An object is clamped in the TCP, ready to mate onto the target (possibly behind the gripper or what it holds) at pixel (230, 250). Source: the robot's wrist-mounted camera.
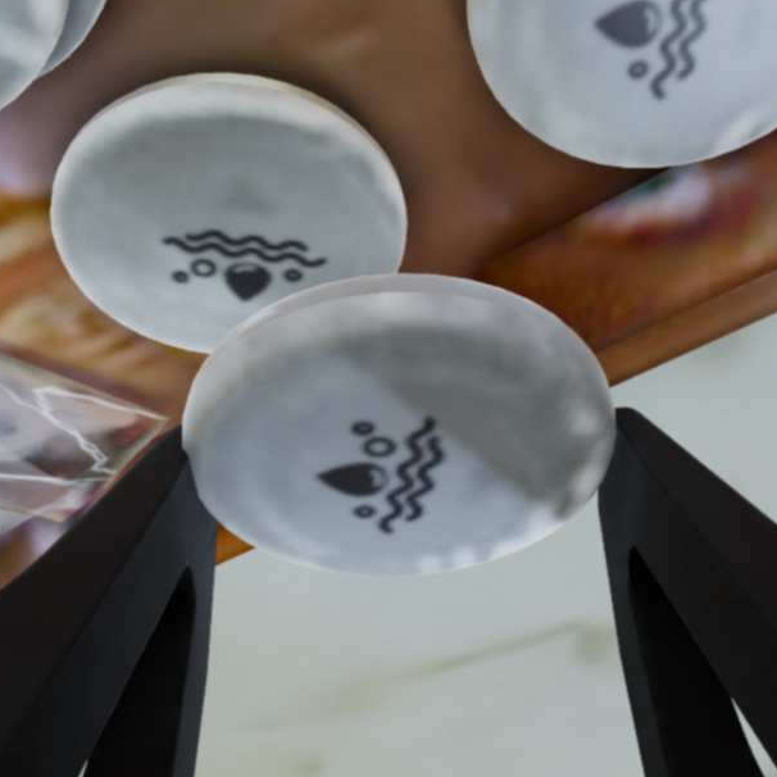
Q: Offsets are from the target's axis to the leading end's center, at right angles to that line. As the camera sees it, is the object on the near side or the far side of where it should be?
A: the near side
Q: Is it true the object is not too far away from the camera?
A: Yes
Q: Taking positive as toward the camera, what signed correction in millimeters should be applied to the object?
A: -3.7 mm
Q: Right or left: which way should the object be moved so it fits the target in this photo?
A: left
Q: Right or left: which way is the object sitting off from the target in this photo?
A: right
